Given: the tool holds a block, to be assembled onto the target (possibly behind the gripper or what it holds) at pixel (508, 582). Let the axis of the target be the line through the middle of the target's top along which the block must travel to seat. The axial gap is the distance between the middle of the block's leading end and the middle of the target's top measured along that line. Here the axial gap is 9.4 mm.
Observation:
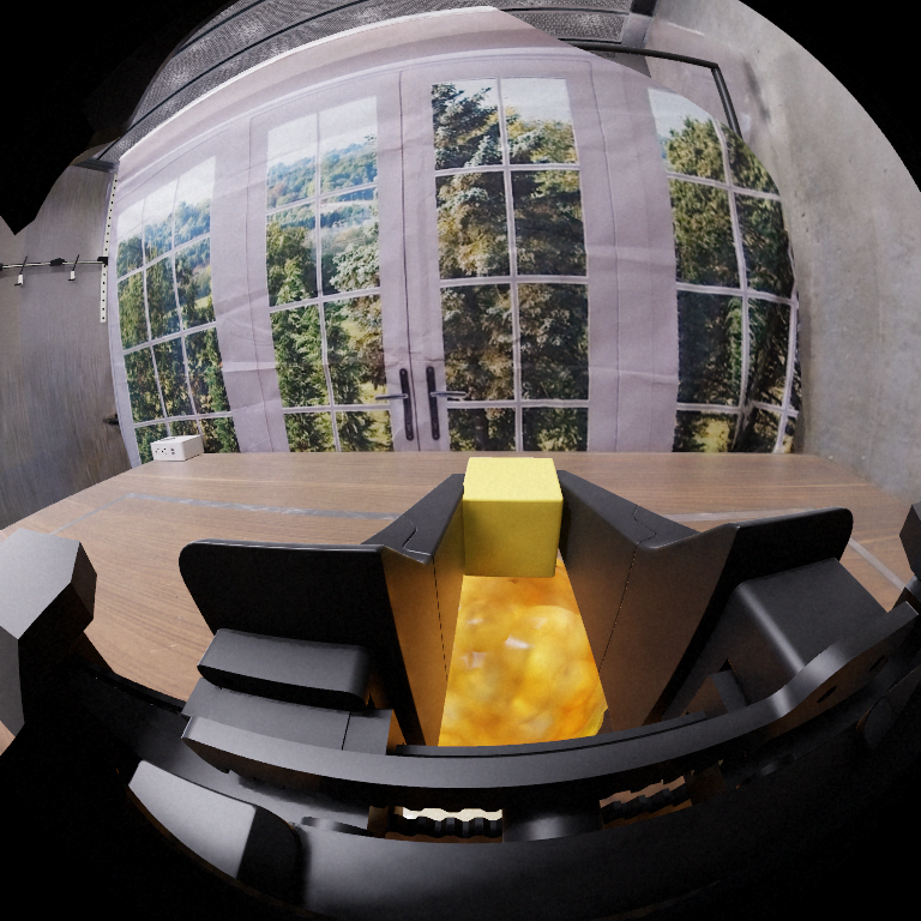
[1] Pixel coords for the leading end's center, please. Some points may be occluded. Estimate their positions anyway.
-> [509, 550]

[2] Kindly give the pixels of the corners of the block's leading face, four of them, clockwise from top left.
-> [471, 526], [547, 527], [554, 578], [463, 577]

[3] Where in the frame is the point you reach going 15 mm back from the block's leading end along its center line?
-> [510, 507]

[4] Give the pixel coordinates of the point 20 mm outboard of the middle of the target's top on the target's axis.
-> [509, 522]

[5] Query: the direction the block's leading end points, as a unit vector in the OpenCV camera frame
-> [0.04, 0.91, 0.40]

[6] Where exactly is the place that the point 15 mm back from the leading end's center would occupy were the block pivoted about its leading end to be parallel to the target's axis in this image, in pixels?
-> [509, 504]

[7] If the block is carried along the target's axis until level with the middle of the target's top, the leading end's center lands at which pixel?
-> [509, 577]

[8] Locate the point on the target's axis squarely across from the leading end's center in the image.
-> [509, 555]

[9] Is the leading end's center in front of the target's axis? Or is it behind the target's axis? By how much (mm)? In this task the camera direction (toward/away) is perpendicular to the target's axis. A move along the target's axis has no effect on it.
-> 2.8 mm behind

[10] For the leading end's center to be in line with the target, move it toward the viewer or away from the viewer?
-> Toward

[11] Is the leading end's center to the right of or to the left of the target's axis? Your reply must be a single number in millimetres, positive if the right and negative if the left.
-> 0.1

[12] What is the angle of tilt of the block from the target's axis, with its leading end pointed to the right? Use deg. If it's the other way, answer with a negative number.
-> -1

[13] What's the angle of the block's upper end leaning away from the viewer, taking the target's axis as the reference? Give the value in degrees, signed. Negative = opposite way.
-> -7

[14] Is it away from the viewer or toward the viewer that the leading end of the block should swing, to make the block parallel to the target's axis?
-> Toward

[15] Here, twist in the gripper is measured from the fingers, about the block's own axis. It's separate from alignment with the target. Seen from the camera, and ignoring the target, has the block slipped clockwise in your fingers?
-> Yes

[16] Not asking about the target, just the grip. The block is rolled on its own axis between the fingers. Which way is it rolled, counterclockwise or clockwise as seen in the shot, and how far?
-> Clockwise, 6°

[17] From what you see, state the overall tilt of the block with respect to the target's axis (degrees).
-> 7
